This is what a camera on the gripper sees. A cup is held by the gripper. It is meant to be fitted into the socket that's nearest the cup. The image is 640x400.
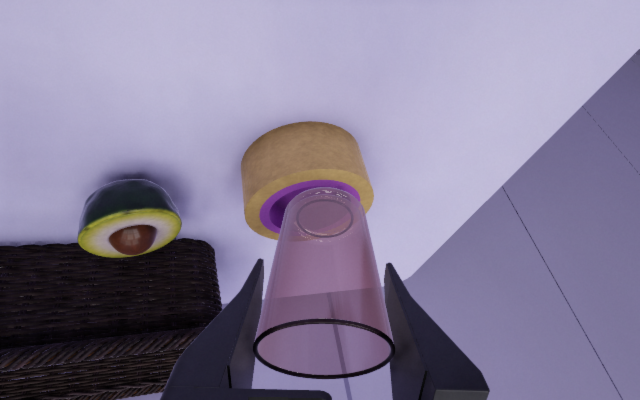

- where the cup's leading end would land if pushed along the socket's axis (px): (322,203)
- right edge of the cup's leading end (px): (362,209)
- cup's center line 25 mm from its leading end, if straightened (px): (332,245)
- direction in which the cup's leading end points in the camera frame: [0.02, -0.71, 0.70]
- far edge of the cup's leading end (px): (328,236)
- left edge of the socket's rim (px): (270,219)
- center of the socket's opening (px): (310,210)
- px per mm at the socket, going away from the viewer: 0.7
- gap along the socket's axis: 7.3 mm

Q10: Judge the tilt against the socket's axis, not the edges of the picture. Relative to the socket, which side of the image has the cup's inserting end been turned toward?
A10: Right

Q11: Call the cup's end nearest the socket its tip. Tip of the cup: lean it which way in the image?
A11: Left
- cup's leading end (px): (324,212)

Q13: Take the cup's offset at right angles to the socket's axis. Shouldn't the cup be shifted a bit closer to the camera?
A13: No

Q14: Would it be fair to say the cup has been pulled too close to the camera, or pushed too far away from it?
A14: pulled

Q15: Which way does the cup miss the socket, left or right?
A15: right

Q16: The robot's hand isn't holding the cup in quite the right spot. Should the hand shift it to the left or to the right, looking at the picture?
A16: It should shift it to the left.

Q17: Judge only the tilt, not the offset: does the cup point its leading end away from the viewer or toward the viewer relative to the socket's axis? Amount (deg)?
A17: away, 12.6°
